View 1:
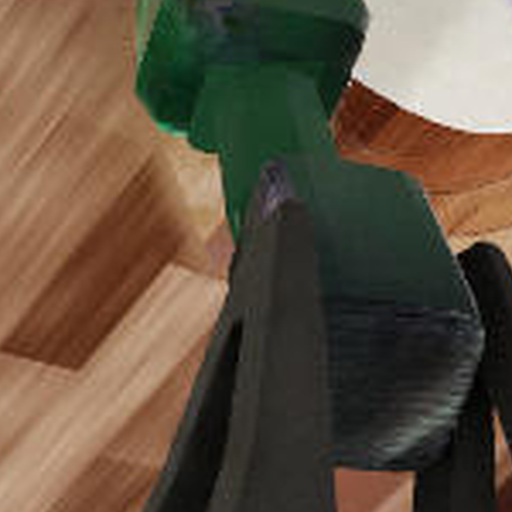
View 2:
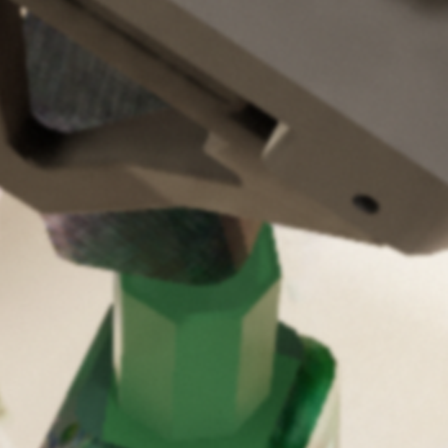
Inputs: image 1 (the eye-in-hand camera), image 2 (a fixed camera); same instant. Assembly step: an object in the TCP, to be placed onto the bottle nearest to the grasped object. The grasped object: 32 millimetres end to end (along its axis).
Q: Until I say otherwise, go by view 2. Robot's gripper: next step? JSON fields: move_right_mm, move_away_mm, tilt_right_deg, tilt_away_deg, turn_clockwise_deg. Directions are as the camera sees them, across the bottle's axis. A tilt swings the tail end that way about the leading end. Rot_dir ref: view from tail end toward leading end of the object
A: {"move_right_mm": 4.0, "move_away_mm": -4.6, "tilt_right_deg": 13, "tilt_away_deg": 2, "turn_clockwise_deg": 0}
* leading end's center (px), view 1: (327, 236)
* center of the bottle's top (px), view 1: (290, 215)
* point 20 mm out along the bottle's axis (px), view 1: (312, 312)
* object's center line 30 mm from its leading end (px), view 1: (367, 375)
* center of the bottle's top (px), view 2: (197, 256)
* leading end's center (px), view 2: (171, 185)
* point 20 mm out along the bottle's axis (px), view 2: (202, 162)
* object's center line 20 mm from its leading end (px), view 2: (139, 91)
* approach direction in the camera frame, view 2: [-0.07, 0.59, 0.81]
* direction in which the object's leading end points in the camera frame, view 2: [0.16, 0.55, 0.82]
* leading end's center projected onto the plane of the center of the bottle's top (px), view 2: (169, 228)
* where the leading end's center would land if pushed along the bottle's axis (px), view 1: (316, 195)
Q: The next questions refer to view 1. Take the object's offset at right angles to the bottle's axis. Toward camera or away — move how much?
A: 3 mm away from the camera.
